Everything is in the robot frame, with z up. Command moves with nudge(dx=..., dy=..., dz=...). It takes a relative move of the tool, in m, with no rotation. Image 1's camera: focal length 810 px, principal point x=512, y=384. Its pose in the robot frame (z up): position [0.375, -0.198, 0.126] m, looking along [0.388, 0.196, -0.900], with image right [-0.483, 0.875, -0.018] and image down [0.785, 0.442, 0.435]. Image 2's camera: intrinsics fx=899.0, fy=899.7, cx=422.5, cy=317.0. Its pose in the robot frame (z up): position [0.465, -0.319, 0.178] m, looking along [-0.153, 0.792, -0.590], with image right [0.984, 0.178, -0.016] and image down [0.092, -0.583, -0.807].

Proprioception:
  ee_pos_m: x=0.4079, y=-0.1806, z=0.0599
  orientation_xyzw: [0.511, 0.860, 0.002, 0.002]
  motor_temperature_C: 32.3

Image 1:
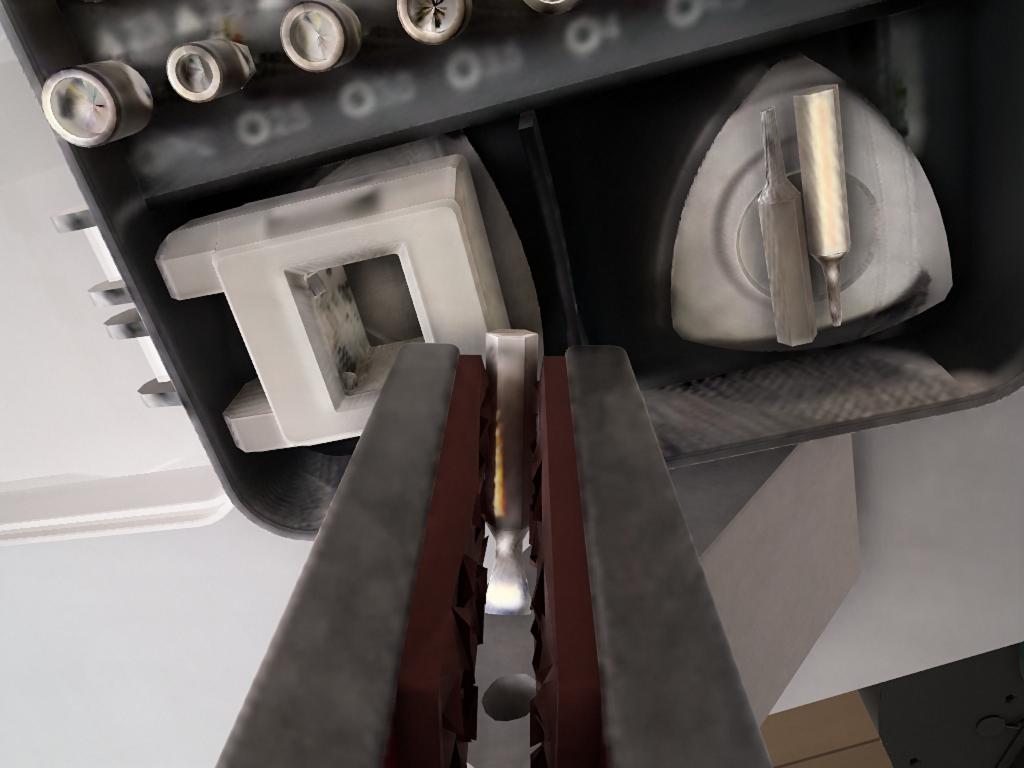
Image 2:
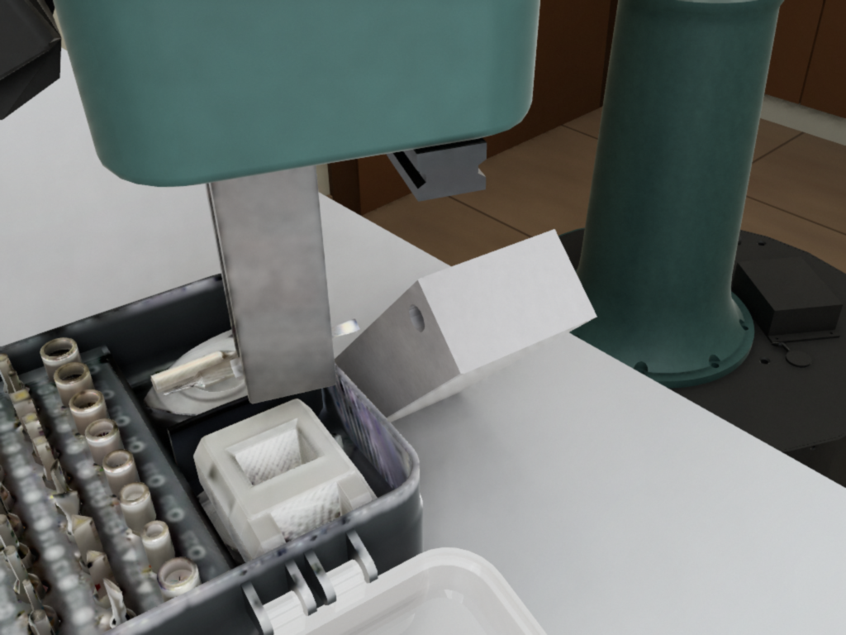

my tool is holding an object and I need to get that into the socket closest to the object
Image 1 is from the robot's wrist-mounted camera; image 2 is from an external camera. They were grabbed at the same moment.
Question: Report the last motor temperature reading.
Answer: 32.3 C
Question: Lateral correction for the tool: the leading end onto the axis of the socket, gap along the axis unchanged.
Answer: nudge(dx=0.0019, dy=-0.0021, dz=-0.0021)
